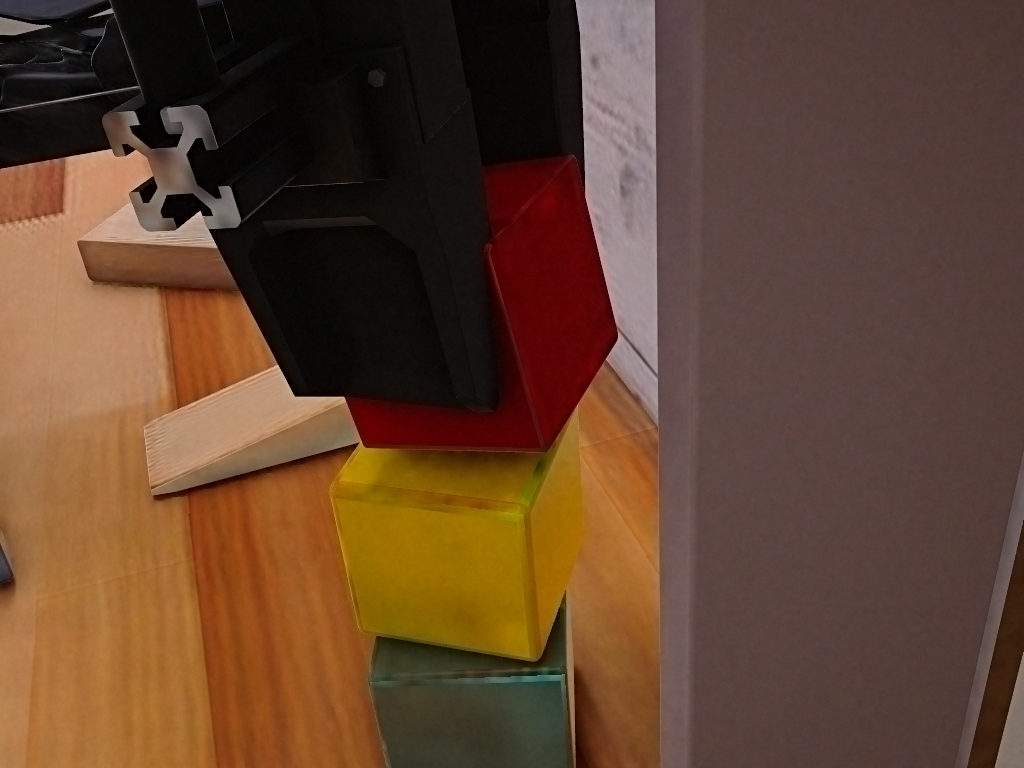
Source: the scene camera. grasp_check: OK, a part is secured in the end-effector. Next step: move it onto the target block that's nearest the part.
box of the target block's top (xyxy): [324, 375, 579, 513]
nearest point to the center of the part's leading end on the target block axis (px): (452, 400)

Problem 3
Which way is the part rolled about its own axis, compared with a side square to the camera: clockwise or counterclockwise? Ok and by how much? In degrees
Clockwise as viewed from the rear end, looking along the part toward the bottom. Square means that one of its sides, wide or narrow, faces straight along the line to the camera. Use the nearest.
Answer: clockwise, 33°
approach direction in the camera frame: [0.08, 0.84, 0.54]
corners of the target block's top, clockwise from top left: (401, 375), (579, 392), (526, 513), (324, 486)
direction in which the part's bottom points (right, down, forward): [0.26, 0.84, 0.47]
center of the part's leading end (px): (496, 393)

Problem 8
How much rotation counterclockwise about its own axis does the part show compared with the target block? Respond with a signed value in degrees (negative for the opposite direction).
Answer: -7

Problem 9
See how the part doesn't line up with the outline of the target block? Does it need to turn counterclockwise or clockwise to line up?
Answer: counterclockwise

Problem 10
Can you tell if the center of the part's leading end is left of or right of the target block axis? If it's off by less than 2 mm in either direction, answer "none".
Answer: right

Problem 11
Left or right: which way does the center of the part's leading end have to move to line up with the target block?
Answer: left

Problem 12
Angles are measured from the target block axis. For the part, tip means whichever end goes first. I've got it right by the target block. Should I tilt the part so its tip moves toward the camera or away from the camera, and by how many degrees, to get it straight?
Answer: Tip away from the camera, 4°

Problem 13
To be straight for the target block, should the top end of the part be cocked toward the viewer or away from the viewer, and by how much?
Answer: Toward the viewer, 4°
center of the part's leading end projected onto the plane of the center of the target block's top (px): (499, 430)

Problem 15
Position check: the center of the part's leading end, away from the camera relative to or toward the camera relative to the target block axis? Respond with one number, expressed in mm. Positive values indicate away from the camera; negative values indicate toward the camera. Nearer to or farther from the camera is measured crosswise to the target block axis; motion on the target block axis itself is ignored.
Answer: 0

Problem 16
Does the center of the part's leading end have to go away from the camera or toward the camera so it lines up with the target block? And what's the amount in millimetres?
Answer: 0 mm
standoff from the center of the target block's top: 6 mm

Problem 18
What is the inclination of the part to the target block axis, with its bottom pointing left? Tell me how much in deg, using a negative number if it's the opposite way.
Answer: -10
